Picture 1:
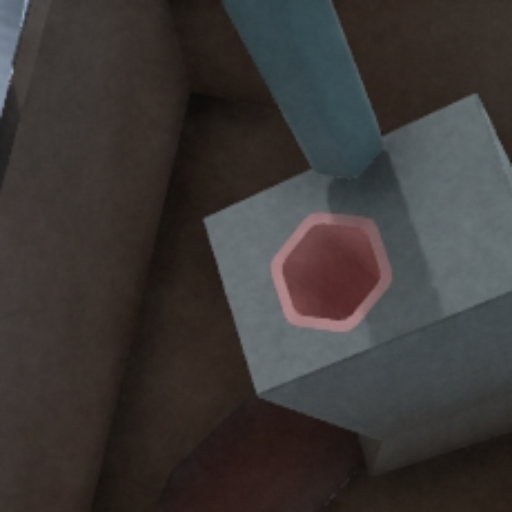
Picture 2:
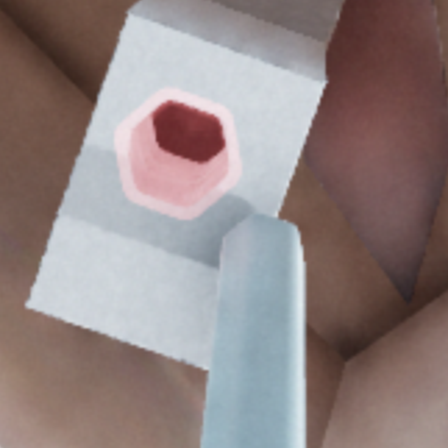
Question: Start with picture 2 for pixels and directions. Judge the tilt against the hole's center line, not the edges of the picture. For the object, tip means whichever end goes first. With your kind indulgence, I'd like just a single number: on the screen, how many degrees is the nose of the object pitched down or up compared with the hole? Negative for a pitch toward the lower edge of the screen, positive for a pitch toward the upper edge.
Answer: +8°
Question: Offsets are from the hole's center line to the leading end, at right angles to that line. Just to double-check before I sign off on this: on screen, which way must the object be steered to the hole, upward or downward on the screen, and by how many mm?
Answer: Upward, 9.9 mm
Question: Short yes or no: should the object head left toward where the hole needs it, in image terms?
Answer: Yes
